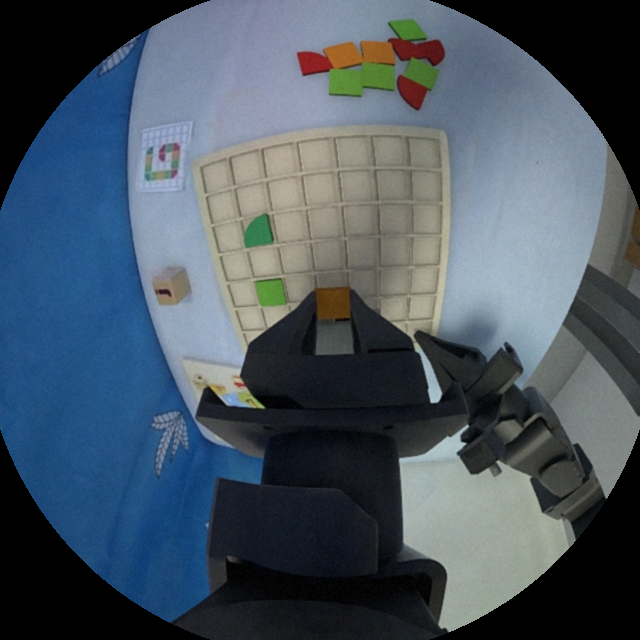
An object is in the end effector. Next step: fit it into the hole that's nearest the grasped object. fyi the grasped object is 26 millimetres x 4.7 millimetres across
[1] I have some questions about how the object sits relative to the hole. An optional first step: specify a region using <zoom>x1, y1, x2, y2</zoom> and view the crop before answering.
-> <zoom>270, 270, 390, 390</zoom>
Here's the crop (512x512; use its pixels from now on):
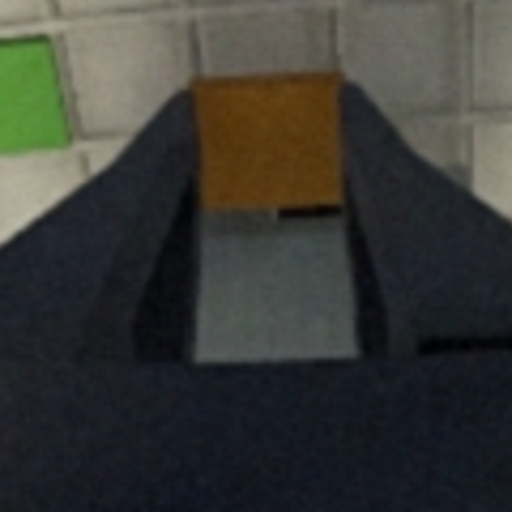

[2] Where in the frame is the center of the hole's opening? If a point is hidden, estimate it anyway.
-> (347, 203)

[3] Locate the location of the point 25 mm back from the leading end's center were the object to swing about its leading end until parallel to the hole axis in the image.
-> (263, 87)

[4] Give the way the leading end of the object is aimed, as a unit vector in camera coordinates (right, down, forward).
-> [0.11, 0.72, 0.69]

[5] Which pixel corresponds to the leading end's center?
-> (275, 199)

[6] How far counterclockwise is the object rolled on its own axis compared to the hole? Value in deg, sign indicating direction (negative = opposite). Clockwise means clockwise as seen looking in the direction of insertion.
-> 1

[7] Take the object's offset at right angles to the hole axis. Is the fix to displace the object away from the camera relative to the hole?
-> Yes

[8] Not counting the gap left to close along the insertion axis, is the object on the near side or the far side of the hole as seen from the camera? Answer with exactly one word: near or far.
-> near

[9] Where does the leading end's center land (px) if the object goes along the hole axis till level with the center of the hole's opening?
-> (279, 231)

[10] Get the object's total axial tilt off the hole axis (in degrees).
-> 1 degree

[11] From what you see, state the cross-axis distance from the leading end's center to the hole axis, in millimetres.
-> 14.3 mm
